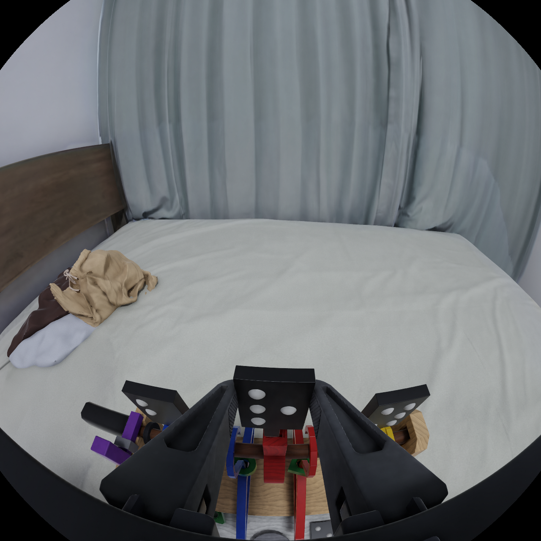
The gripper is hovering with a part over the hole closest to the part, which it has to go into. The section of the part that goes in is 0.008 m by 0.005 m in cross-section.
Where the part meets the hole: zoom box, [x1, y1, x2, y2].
[220, 390, 320, 490]
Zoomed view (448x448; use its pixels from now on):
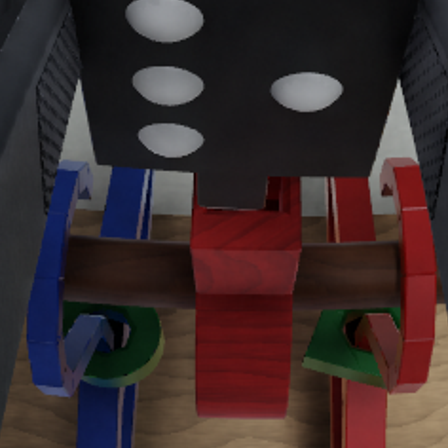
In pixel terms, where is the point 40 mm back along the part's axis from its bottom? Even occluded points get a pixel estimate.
(239, 36)
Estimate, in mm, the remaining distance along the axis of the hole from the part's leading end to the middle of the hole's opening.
8 mm
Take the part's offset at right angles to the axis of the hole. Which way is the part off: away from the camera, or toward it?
toward
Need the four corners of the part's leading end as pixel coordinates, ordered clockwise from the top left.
(203, 183), (261, 186), (259, 214), (201, 211)
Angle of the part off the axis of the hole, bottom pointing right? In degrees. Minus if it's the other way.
-1
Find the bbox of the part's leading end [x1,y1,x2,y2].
[201, 183, 261, 214]
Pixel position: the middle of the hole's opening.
(247, 188)
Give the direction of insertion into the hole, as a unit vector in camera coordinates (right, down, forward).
[0.01, 0.86, 0.50]
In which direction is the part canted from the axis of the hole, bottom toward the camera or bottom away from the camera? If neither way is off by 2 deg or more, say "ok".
Toward
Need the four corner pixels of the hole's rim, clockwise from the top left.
(209, 163), (285, 164), (285, 212), (207, 211)
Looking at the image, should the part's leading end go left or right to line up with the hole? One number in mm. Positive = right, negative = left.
2
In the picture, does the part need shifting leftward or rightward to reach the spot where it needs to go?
It needs shifting rightward.
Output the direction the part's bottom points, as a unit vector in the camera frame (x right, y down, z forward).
[-0.01, 0.90, 0.44]
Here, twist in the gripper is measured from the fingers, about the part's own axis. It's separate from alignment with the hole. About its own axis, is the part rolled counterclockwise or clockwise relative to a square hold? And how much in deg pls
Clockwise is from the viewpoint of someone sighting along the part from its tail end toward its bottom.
Clockwise, 2 deg
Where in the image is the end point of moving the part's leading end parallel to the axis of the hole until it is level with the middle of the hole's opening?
(231, 217)
